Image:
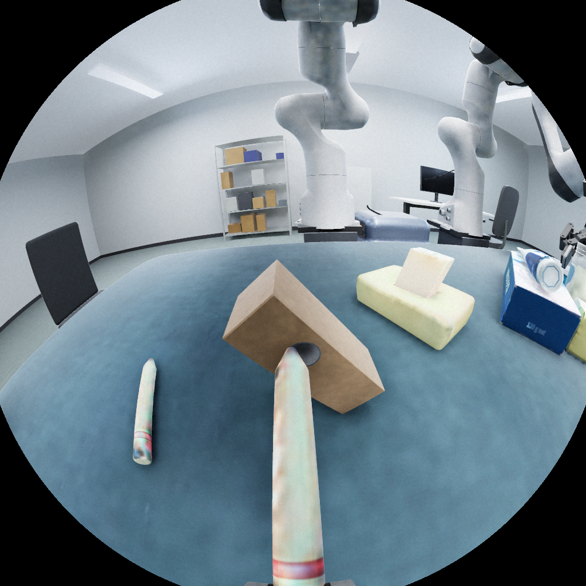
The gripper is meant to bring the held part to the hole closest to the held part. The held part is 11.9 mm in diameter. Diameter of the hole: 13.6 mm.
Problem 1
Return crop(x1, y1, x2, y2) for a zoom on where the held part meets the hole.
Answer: crop(190, 260, 380, 450)
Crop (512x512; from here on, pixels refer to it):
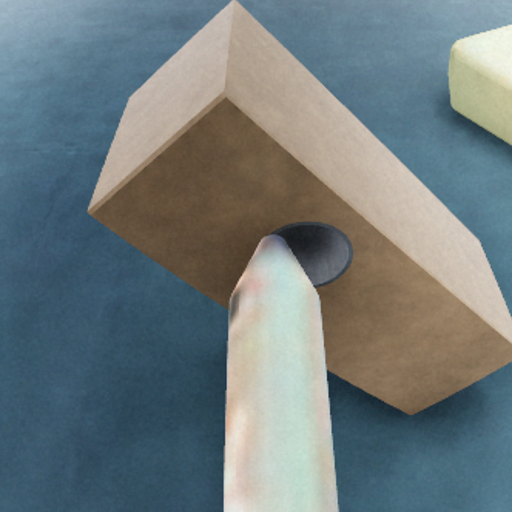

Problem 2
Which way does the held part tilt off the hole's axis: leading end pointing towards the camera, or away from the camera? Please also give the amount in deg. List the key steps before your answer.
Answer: Leading end at (272, 241)
30 mm back along its center line: (278, 432)
If it were straight, that would be at (279, 422)
The difference has a component of 11.1 px away from the camera
At about 4.09 px/mm, that's 11.1 / 4.09 = 2.7 mm
Its tail end leans asin(2.7 / 30) = 5° that way, so its leading end points towards the camera
Final answer: Towards, 5°

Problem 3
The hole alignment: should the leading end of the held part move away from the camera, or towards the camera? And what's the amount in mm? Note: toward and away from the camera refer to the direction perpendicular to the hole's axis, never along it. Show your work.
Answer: Leading end at (272, 241), hole at (305, 257)
Gap along the axis ≈ 2.2 mm
Pushed straight in, it lands at (272, 231)
Its miss has a component of 27.8 px towards the camera
Scale that way ≈ 4.72 px/mm
Offset = 27.8 / 4.72 = 5.9 mm
Final answer: Away, 5.9 mm
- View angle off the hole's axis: 45°
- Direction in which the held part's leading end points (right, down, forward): [-0.03, -0.55, 0.84]
